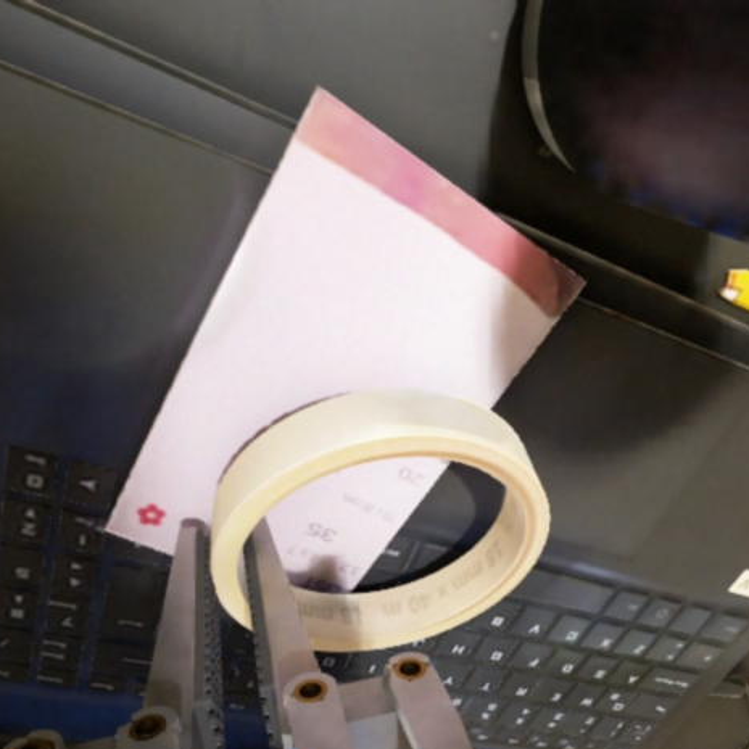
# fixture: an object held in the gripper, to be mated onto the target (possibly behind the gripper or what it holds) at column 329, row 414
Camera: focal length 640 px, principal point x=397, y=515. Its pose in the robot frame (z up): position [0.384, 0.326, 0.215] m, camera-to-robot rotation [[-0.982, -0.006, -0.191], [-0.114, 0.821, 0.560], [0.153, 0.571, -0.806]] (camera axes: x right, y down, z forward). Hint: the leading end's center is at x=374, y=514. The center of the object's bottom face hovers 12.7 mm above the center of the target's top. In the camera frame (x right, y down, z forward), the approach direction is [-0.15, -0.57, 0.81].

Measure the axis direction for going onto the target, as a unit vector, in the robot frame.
[0.00, 0.00, -1.00]
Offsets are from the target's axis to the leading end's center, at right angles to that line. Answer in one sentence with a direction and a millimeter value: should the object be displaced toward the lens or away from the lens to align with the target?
It should be displaced 29.7 mm toward the lens.
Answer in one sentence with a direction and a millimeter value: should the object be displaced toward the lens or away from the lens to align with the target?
It should be displaced 29.7 mm toward the lens.
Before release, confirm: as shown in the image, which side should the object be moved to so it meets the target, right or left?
Left
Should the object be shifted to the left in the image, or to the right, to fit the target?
It should be shifted to the left.
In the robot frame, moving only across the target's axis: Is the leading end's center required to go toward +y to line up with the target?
no
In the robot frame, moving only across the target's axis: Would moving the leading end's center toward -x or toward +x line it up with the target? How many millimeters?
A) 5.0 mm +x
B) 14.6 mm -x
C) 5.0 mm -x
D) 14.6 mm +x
D
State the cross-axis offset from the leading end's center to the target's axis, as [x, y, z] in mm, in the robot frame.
[14.6, -27.0, 0.0]
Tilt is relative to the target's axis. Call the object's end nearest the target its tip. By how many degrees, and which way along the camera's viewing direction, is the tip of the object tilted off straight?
12° toward the camera
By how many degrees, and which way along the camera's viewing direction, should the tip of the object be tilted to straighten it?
12° away from the camera
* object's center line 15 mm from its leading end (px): x=381, y=551
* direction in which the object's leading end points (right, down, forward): [-0.16, -0.72, 0.67]
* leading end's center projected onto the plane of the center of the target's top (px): x=369, y=492
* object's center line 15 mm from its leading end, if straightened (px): x=380, y=544
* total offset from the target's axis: 30.7 mm
